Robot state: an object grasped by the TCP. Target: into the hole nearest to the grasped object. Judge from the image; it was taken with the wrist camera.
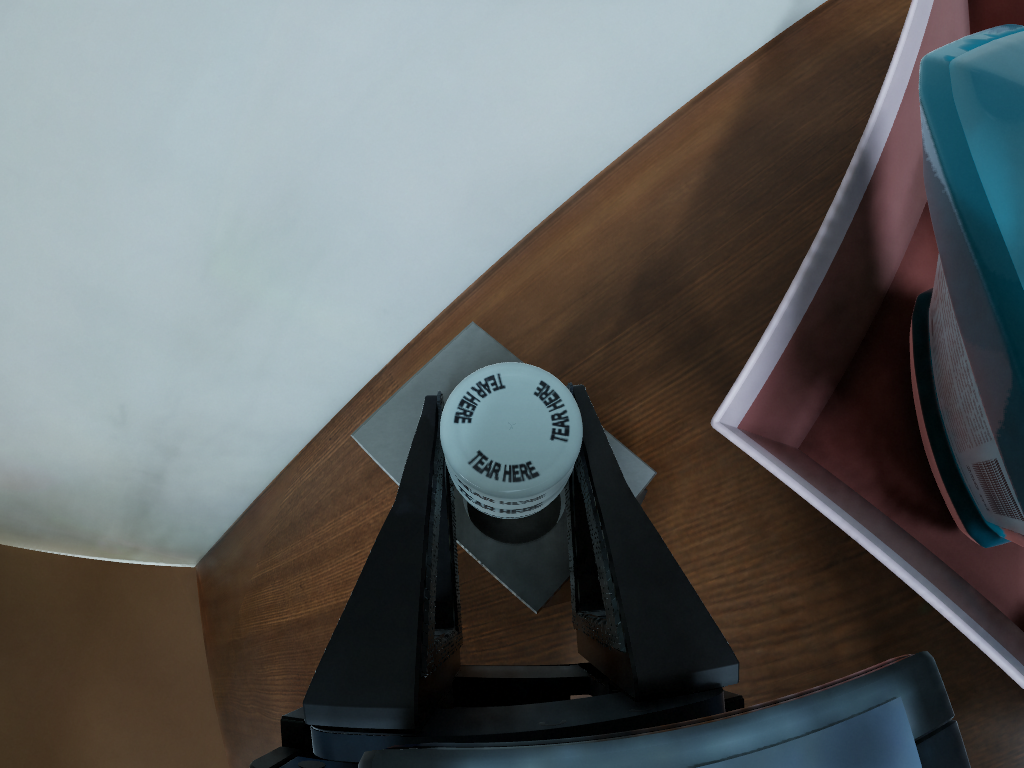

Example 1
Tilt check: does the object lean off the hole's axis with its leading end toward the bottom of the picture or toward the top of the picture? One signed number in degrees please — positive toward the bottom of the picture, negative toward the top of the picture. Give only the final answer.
-1
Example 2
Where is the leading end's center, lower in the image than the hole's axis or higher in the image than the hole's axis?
Higher
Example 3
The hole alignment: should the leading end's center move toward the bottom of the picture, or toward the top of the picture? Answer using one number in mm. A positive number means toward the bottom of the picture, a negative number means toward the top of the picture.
3
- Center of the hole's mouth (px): (514, 491)
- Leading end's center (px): (509, 462)
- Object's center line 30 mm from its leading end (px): (511, 428)
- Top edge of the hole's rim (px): (514, 442)
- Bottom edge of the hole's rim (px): (514, 543)
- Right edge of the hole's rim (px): (567, 491)
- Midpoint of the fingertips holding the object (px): (506, 392)
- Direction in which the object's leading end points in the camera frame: [-0.02, 0.39, 0.92]
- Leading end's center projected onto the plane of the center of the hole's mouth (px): (509, 483)
